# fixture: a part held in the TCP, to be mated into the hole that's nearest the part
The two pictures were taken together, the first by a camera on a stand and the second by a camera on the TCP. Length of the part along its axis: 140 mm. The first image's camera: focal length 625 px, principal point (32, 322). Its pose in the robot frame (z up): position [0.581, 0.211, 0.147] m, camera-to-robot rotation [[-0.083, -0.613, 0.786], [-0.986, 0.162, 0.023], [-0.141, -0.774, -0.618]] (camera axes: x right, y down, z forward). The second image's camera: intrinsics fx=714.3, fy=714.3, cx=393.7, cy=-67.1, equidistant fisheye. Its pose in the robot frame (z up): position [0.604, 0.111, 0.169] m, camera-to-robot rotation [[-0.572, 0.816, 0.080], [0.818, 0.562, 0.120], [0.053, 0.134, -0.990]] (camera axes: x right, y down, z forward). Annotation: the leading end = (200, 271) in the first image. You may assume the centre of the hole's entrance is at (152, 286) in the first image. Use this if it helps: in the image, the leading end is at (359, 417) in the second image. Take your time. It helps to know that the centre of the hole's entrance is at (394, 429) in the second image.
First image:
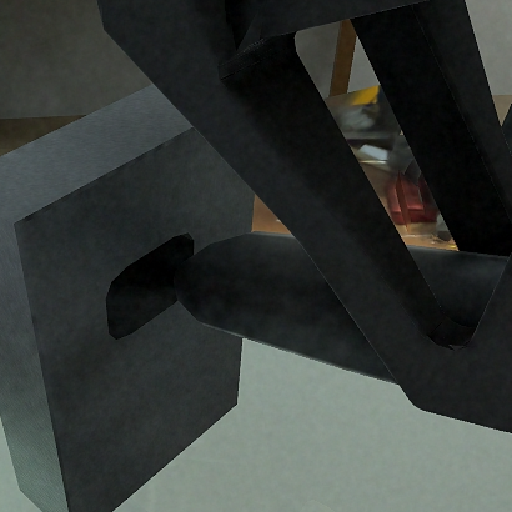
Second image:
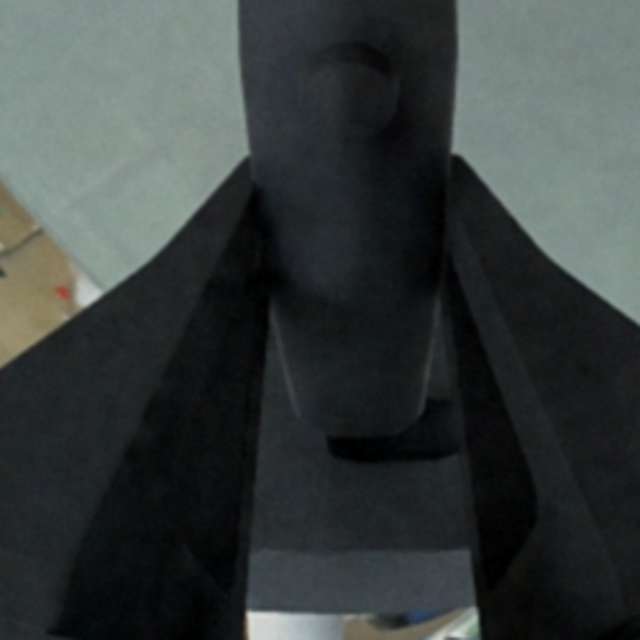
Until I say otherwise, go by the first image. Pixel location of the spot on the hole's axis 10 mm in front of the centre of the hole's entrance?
(185, 302)

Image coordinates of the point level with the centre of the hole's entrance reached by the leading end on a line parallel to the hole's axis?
(173, 259)

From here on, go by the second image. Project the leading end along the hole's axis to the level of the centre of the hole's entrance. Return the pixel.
(359, 441)

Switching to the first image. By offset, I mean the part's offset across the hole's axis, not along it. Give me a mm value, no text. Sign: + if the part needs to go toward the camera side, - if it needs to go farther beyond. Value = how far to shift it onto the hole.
3.0

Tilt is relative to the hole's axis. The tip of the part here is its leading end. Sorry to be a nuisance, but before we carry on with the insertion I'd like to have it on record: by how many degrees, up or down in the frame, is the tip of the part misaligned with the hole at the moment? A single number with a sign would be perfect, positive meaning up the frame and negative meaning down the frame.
-9.9°

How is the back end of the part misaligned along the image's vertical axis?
Tilted up

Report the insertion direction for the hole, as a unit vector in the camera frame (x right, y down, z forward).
[-0.63, -0.41, 0.66]

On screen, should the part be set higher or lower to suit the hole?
lower

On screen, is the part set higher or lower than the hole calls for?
higher

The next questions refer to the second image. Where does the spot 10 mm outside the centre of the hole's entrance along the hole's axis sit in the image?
(395, 398)

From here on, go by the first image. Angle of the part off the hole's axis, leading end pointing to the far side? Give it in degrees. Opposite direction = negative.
9.3

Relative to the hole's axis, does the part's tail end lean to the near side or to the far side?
near side

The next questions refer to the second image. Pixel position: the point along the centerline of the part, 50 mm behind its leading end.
(354, 259)

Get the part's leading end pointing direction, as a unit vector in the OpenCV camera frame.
[-0.02, 0.93, 0.36]

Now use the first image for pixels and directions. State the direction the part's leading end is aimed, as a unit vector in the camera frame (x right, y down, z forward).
[-0.58, -0.22, 0.79]
